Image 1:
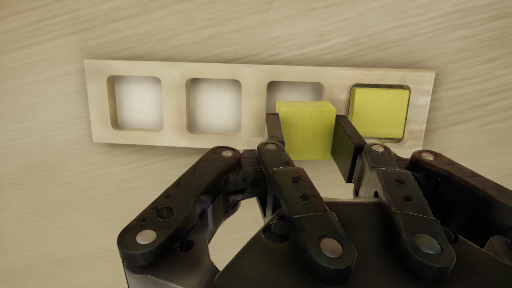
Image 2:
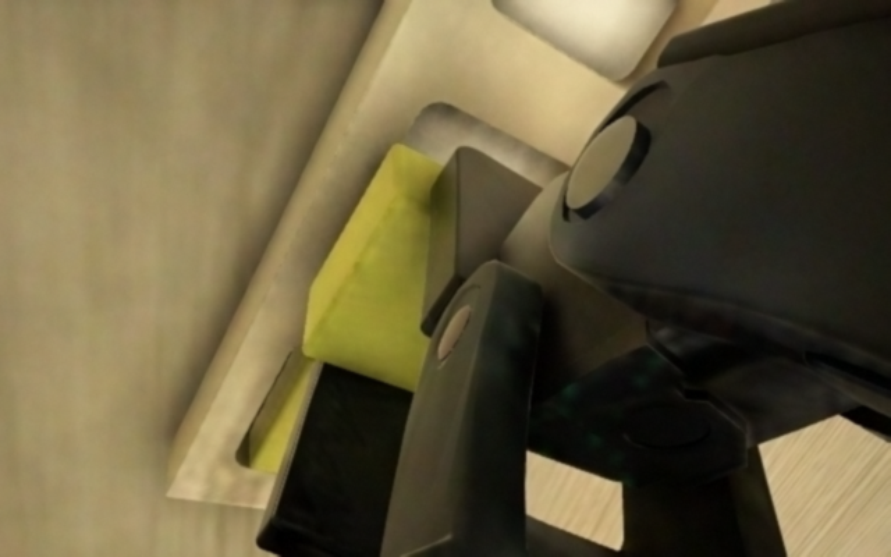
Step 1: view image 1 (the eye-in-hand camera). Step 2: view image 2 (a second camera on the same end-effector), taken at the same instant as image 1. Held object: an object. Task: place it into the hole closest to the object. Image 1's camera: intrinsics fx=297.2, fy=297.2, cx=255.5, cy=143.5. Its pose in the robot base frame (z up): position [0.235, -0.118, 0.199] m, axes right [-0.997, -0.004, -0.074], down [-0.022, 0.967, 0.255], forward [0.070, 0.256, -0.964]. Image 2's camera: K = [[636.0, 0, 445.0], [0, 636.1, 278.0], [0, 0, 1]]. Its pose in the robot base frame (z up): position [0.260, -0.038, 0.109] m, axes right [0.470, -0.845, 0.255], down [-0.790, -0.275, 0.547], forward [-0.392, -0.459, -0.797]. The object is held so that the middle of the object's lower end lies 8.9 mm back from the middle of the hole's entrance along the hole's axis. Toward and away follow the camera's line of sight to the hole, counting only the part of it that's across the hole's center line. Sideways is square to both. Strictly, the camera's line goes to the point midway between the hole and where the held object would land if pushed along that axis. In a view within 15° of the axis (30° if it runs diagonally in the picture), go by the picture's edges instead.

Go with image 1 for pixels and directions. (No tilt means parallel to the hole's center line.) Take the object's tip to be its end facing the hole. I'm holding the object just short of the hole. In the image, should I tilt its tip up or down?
Down
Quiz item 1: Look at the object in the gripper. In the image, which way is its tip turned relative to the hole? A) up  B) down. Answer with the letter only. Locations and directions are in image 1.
A
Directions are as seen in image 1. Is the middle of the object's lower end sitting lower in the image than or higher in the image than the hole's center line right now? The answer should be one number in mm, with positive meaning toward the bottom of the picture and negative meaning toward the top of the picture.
7.5
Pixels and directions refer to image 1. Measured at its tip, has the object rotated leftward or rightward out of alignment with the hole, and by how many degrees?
Leftward, 6.8°
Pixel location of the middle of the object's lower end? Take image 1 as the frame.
(300, 125)
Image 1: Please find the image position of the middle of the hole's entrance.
(294, 110)
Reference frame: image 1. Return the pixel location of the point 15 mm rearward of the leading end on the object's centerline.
(305, 134)
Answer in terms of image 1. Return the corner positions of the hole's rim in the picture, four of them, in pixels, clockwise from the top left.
(266, 80), (325, 82), (320, 140), (264, 137)
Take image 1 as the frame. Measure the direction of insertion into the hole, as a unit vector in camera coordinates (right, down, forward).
[0.07, -0.26, 0.96]
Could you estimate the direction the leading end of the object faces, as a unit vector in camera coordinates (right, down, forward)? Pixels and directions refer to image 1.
[-0.05, -0.37, 0.93]
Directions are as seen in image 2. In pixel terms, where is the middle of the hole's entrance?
(465, 225)
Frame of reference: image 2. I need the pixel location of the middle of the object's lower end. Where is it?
(432, 255)
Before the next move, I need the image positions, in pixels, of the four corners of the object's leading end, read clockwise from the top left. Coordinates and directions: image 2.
(394, 138), (560, 221), (461, 346), (308, 288)
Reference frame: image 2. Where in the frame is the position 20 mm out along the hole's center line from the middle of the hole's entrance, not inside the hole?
(502, 287)
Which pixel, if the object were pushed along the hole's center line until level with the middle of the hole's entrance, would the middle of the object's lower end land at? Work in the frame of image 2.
(420, 229)
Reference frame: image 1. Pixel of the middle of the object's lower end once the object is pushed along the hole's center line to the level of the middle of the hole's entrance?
(299, 122)
